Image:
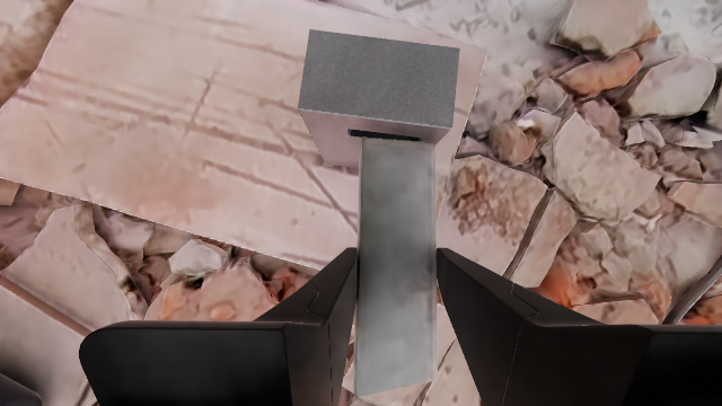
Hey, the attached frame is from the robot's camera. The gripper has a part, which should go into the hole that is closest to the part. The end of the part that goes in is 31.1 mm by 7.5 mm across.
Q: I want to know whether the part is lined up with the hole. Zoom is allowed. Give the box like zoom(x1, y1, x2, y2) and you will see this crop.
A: zoom(190, 6, 590, 406)
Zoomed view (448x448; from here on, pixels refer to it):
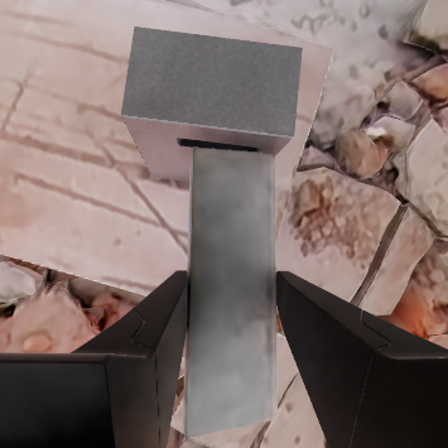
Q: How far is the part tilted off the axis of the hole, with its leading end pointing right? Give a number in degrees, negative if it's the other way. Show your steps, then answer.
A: Leading end at (232, 151)
50 mm back along its center line: (231, 290)
If it were straight, that would be at (216, 292)
The difference has a component of 15.5 px right
At about 2.87 px/mm, that's 15.5 / 2.87 = 5.4 mm
Its back end leans asin(5.4 / 50) = 6° that way, so its leading end points left
So: -6
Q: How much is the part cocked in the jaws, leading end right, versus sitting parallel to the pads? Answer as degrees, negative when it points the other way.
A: 0
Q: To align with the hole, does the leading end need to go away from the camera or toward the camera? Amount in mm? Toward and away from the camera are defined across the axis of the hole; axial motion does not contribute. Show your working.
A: Leading end at (232, 151), hole at (218, 146)
Gap along the axis ≈ 2.8 mm
Pushed straight in, it lands at (233, 143)
Its miss has a component of 4.4 px toward the camera
Scale that way ≈ 0.99 px/mm
Offset = 4.4 / 0.99 = 4.4 mm
So: Away, 4.4 mm
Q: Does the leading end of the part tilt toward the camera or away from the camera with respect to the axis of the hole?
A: Toward
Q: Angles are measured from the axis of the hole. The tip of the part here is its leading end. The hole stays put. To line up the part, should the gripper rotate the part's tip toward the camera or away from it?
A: Rotate the tip 6° away from the camera.
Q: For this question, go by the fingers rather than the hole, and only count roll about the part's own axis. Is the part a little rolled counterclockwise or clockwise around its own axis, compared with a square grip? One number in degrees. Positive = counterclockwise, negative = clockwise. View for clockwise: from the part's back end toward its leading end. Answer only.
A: -15
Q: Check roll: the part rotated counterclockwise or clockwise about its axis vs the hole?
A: Clockwise
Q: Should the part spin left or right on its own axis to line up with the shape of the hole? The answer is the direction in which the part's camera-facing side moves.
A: Left
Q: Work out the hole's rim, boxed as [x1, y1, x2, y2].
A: [176, 138, 262, 154]
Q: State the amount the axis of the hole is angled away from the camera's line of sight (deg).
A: 70°
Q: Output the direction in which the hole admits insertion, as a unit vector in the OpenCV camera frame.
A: [0.12, -0.99, 0.10]
